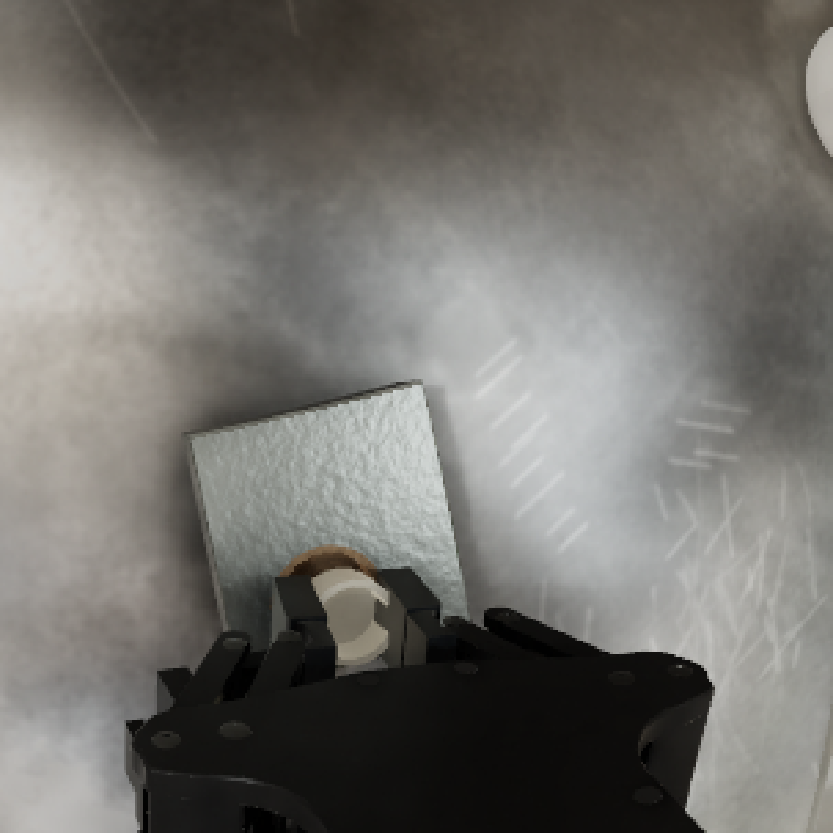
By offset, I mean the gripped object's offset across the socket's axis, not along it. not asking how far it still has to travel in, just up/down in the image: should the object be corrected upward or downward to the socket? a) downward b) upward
b
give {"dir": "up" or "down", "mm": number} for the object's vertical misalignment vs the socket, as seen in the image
{"dir": "down", "mm": 1.8}
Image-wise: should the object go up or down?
Up
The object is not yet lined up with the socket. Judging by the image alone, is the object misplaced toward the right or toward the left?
Toward the right
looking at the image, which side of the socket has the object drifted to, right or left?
right
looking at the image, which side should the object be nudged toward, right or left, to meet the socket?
left
